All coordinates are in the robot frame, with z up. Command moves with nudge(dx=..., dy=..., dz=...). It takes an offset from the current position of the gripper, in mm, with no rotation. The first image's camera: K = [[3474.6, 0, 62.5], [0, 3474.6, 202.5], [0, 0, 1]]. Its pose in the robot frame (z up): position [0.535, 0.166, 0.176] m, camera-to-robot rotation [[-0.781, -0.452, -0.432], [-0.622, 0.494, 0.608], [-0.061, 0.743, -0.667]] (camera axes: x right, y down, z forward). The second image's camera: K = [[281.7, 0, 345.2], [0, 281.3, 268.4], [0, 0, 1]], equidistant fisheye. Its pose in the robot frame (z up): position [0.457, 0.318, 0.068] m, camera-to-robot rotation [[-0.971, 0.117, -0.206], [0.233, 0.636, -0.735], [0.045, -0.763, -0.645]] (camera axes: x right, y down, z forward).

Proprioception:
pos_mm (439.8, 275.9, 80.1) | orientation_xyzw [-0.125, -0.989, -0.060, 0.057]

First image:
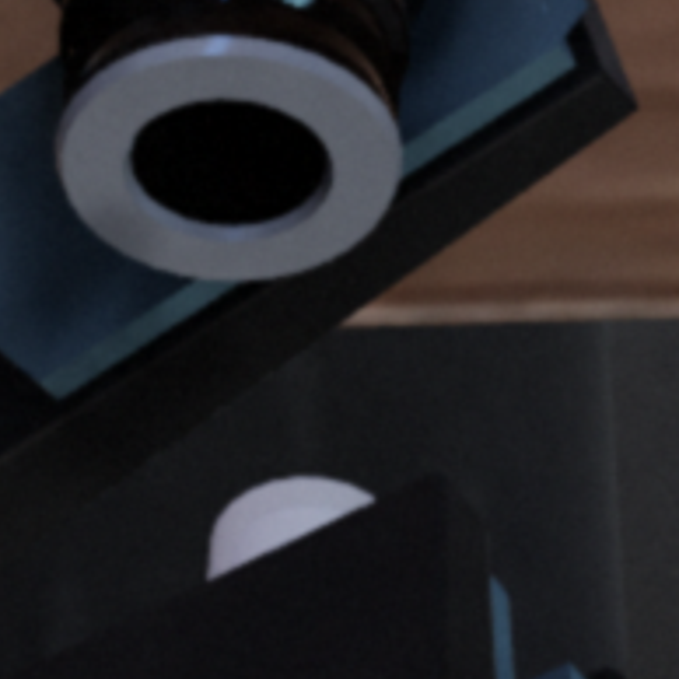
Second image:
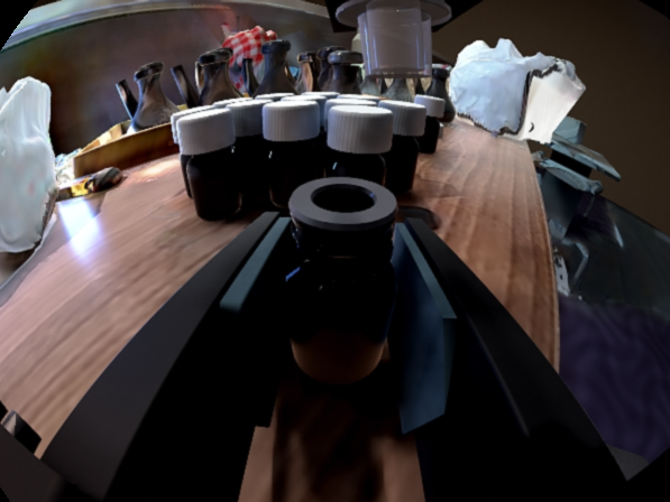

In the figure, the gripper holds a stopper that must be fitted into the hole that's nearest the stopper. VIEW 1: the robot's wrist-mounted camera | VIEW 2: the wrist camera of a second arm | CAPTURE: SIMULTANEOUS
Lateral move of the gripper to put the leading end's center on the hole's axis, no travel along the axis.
nudge(dx=7.2, dy=-1.2, dz=0.0)
